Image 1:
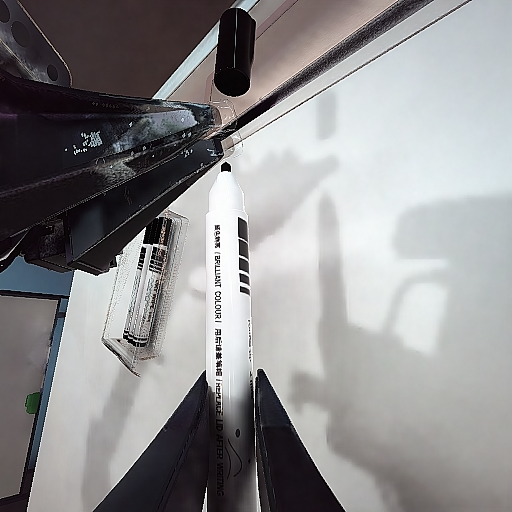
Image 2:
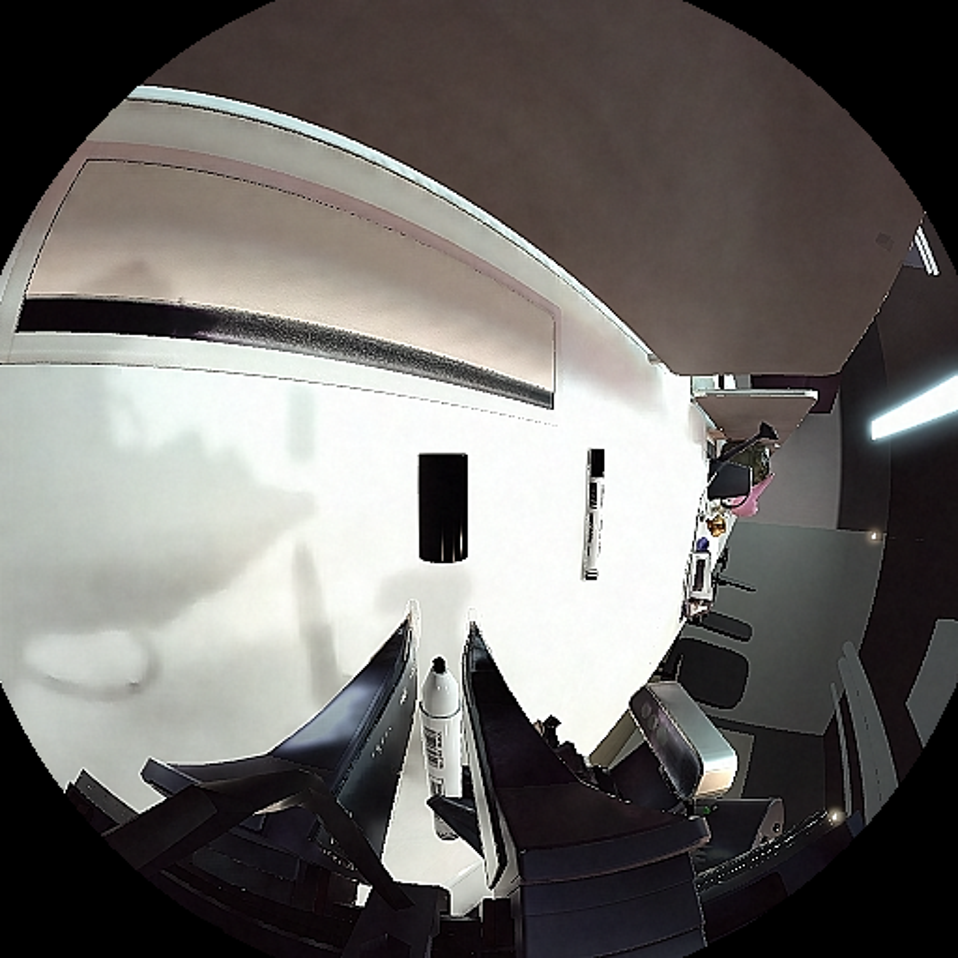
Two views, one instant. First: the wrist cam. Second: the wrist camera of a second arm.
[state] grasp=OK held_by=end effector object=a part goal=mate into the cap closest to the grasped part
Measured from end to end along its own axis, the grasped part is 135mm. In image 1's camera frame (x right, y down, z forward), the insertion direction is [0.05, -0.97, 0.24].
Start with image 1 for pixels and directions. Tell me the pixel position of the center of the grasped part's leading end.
x=225, y=161
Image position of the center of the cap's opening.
x=232, y=83
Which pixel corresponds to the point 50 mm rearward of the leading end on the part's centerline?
x=228, y=288
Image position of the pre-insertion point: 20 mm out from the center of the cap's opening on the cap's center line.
x=228, y=124
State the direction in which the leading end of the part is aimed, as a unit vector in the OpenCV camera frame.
[-0.04, -0.97, 0.23]
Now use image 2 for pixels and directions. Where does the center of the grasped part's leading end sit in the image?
x=438, y=656
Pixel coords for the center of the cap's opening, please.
x=443, y=556
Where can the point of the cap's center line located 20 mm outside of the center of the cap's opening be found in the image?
x=444, y=616
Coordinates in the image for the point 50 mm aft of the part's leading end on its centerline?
x=442, y=748
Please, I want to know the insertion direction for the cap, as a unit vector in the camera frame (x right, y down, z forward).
[0.01, -1.00, -0.06]
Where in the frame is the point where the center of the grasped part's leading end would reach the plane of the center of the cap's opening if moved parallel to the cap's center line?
x=436, y=556
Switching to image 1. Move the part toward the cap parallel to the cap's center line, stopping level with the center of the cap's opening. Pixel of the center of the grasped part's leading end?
x=231, y=87
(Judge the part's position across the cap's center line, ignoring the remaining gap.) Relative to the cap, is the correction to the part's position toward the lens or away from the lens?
Toward the lens
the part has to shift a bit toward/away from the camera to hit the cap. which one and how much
toward, 2.1 mm
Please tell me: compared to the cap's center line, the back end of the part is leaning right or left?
Right
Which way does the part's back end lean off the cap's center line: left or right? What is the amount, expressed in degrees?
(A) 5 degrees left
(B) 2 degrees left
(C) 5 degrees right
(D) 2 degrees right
C
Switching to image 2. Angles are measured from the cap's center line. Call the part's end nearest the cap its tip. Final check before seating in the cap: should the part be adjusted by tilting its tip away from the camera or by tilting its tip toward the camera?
It should be adjusted by tilting its tip 5° away from the camera.
